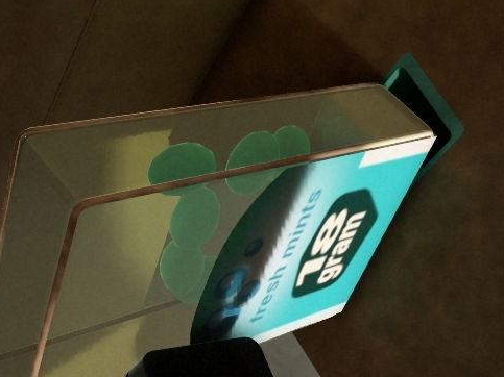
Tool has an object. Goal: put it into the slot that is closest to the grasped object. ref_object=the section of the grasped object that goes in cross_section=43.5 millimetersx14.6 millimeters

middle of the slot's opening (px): [355, 180]
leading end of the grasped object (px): [359, 203]
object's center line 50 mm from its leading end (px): [131, 268]
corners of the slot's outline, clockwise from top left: [401, 63], [455, 134], [316, 279], [275, 217]
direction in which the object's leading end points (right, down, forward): [0.74, -0.22, 0.64]
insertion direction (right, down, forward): [0.74, -0.23, 0.63]
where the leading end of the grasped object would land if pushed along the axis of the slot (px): [363, 202]
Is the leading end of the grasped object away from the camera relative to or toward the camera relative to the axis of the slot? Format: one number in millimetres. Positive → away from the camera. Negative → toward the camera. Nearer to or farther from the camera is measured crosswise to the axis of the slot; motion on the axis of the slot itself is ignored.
-0.5
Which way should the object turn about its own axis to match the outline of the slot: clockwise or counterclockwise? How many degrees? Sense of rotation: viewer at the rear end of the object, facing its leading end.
clockwise, 14°
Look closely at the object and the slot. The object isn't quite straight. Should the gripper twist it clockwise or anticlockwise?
clockwise
